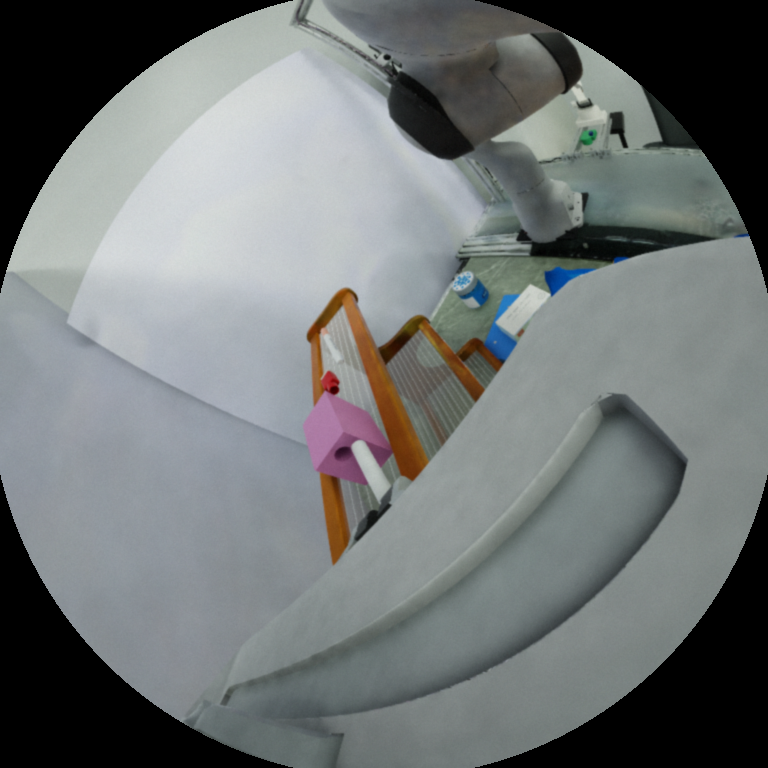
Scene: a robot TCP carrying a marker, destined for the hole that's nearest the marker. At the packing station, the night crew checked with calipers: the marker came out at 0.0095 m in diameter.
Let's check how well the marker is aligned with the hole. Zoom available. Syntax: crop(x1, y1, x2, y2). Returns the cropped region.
crop(320, 400, 430, 510)
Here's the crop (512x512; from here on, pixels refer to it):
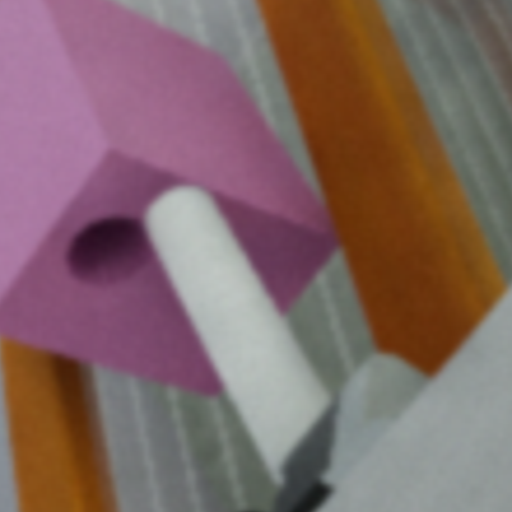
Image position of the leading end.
(179,216)
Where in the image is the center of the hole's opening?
(110,252)
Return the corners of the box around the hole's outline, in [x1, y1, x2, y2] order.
[66, 216, 153, 286]
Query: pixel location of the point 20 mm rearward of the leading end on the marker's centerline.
(233,315)
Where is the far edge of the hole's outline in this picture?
(125,281)
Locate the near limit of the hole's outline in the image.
(94,221)
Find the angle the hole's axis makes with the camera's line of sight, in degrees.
43°
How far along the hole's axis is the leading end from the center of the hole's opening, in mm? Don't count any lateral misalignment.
7 mm
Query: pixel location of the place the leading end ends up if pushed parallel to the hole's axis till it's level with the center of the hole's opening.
(164,186)
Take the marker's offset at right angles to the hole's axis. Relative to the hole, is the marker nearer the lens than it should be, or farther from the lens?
Nearer
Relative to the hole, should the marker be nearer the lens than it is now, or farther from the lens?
Farther
